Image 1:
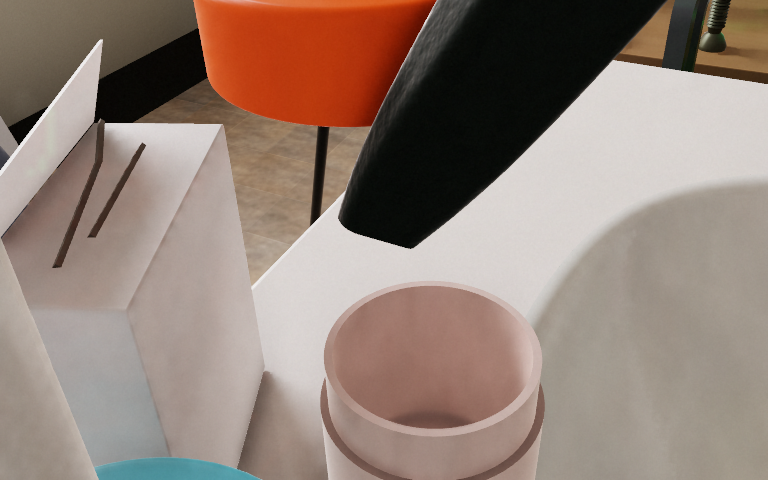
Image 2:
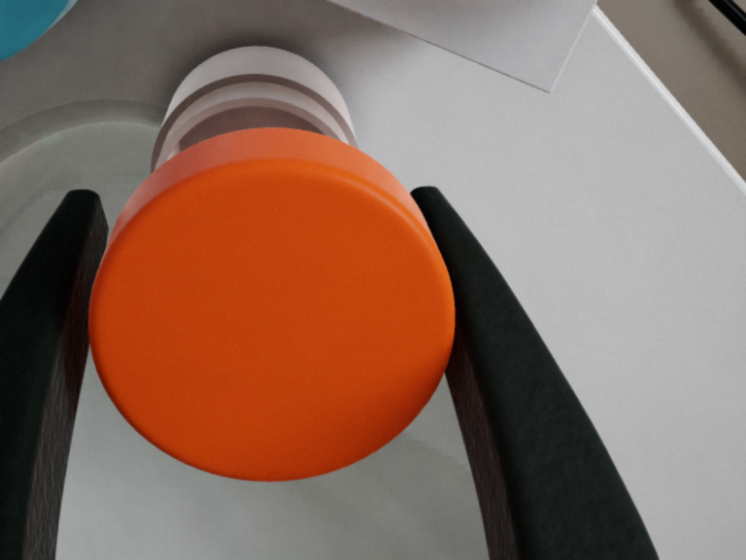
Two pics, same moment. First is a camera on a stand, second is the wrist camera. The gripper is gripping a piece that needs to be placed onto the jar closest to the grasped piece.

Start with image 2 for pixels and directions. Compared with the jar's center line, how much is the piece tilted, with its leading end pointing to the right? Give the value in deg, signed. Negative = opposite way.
-1
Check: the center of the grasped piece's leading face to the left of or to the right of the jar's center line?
right
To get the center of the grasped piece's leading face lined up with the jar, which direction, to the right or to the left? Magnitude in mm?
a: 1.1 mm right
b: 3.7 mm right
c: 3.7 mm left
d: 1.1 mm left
c
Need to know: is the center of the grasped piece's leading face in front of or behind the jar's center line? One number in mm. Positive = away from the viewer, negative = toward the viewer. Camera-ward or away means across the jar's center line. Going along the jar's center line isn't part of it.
-12.1
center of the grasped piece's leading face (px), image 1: (364, 56)
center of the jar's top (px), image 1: (432, 349)
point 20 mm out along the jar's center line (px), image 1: (432, 283)
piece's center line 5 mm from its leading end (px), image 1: (362, 29)
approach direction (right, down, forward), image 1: [0.03, 0.80, 0.59]
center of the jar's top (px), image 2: (257, 199)
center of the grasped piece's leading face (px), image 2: (274, 287)
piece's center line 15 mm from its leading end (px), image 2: (276, 330)
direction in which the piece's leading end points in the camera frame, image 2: [-0.12, -0.43, 0.89]
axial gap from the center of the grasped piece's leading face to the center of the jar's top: 72.1 mm
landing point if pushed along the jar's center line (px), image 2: (273, 152)
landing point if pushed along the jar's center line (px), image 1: (377, 349)
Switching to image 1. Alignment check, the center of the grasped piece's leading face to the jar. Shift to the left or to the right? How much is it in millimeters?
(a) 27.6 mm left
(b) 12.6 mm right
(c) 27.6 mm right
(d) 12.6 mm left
b
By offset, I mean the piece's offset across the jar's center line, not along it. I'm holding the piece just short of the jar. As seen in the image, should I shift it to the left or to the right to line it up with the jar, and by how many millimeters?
To the right, 12.6 mm
